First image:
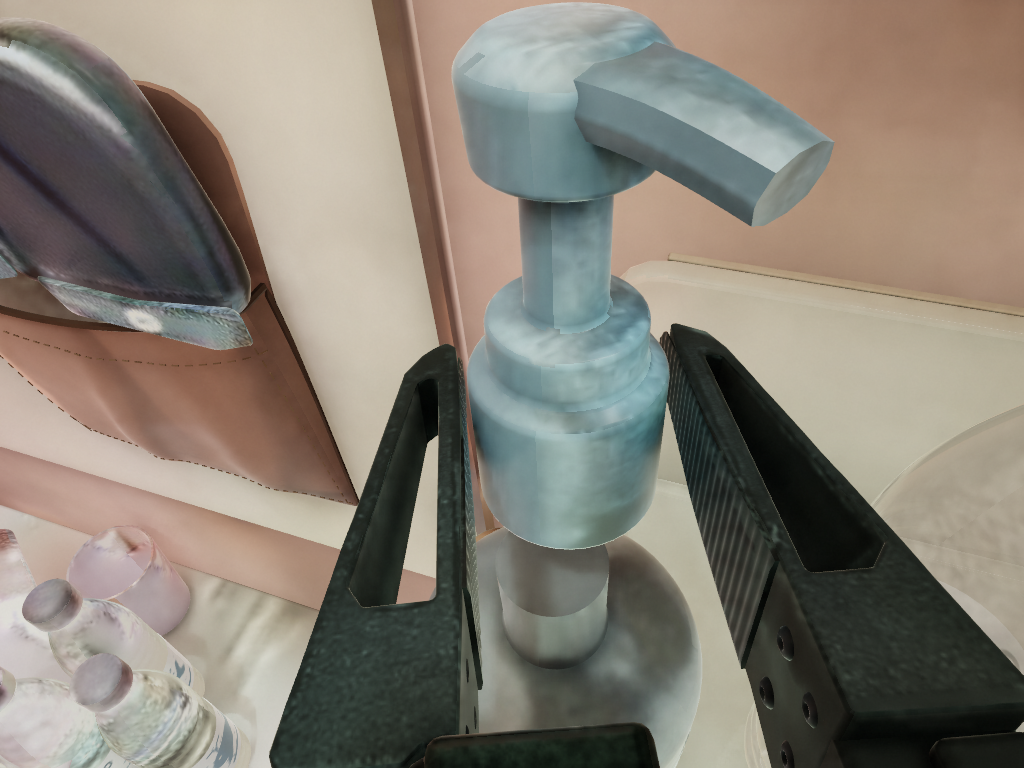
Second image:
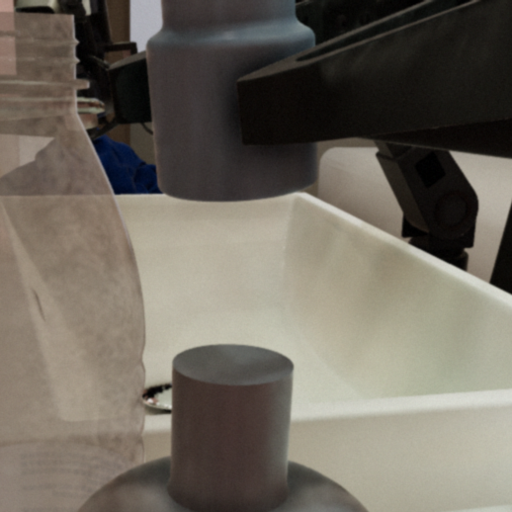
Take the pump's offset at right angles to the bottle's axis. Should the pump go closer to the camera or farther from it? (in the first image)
Farther
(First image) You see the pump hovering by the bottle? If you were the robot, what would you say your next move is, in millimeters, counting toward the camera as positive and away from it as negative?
-1.9 mm
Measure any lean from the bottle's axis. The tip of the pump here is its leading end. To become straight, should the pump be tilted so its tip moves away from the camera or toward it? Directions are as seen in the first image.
It should be tilted so its tip moves away from the camera.
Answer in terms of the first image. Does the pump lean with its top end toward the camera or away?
away
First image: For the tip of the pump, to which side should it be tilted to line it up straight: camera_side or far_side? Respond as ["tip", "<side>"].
["tip", "far_side"]
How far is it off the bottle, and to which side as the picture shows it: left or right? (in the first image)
3.4 mm to the right
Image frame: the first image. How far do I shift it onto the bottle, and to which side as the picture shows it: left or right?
3.4 mm to the left
